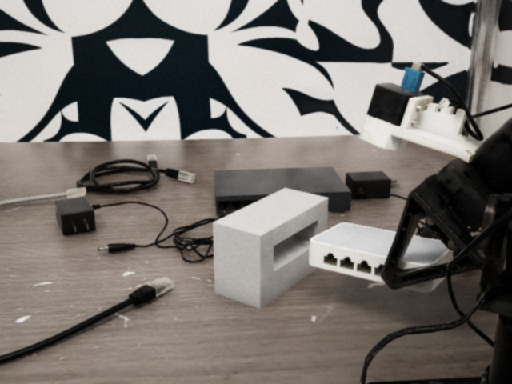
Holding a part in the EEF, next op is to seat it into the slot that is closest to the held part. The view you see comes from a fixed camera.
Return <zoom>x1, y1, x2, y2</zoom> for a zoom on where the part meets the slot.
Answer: <zoom>270, 100, 480, 310</zoom>
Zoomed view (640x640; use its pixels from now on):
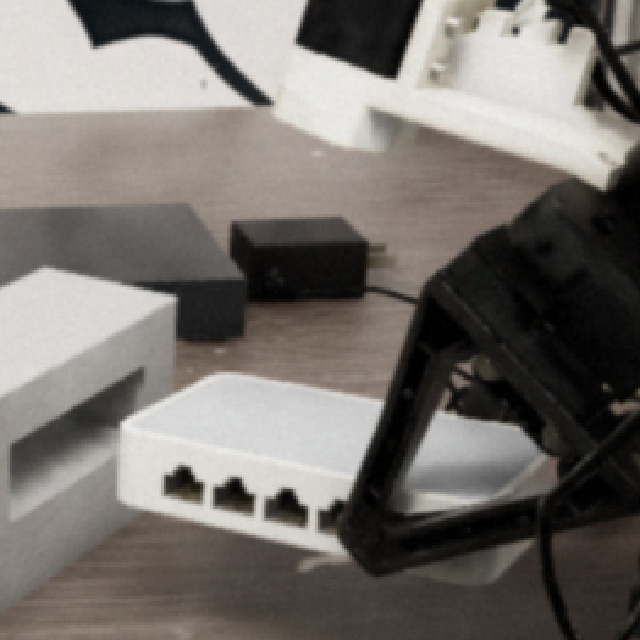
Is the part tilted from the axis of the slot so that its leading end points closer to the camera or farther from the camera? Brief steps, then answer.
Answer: Leading end at (165, 432)
50 mm back along its center line: (333, 468)
If it were straight, that would be at (329, 477)
The difference has a component of 2.4 px farther from the camera
At about 1.39 px/mm, that's 2.4 / 1.39 = 1.7 mm
Its rear end leans asin(1.7 / 50) = 2° that way, so its leading end points closer to the camera
Answer: Closer
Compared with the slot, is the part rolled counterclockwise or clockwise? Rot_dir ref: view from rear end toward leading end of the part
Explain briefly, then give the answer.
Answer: Across its leading end, its midline runs from (163, 468) to (167, 396)
Matched to the slot, that would run from (165, 467) to (165, 397)
So it's rolled about 6° clockwise
Answer: Clockwise
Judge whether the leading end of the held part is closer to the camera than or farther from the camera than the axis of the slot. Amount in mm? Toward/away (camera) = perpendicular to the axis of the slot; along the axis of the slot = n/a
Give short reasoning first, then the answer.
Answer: Leading end at (165, 432), slot at (79, 441)
Gap along the axis ≈ 24.4 mm
Pushed straight in, it lands at (92, 412)
Its miss has a component of 4.3 px farther from the camera
Scale that way ≈ 1.68 px/mm
Offset = 4.3 / 1.68 = 2.6 mm
Answer: Farther, 2.6 mm
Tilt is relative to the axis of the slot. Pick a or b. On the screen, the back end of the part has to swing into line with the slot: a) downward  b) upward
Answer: a
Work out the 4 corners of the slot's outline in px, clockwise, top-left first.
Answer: (9, 445), (144, 365), (142, 438), (9, 524)
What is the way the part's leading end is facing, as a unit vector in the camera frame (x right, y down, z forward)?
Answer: [-0.84, -0.15, 0.53]
